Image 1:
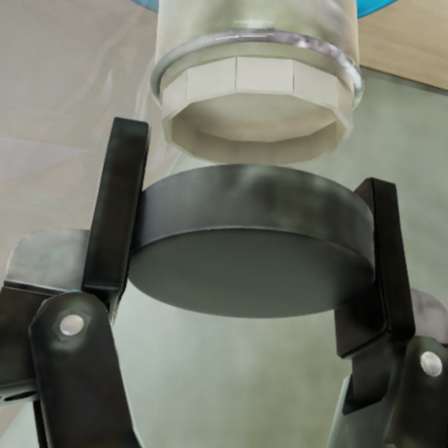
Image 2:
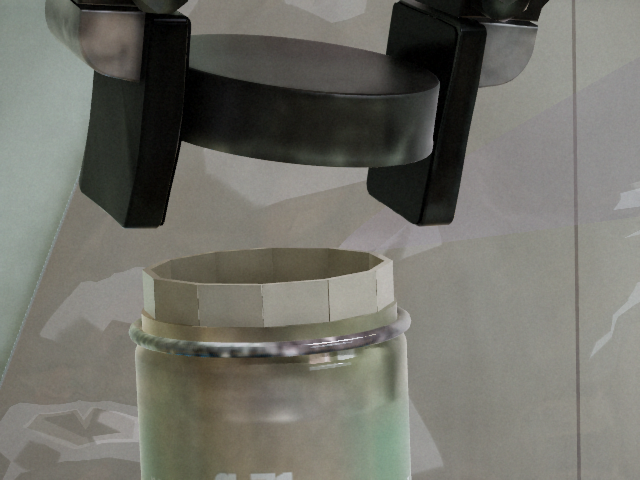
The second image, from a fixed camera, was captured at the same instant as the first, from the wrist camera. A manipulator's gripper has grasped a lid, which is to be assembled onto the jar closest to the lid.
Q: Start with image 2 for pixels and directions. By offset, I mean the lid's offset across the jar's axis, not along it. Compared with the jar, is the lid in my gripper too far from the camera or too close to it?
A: It's too close to the camera.
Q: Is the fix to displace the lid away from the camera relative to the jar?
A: Yes
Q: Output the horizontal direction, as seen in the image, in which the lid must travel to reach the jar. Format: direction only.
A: left
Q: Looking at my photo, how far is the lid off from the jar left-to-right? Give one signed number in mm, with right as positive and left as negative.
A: +4.8 mm
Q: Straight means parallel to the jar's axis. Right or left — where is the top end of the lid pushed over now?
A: It is pushed over to the right.
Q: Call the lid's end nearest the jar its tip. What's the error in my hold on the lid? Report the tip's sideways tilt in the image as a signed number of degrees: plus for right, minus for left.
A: -9°
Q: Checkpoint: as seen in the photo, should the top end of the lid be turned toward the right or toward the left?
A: left
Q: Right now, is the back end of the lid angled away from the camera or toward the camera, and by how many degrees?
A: Toward the camera, 6 degrees
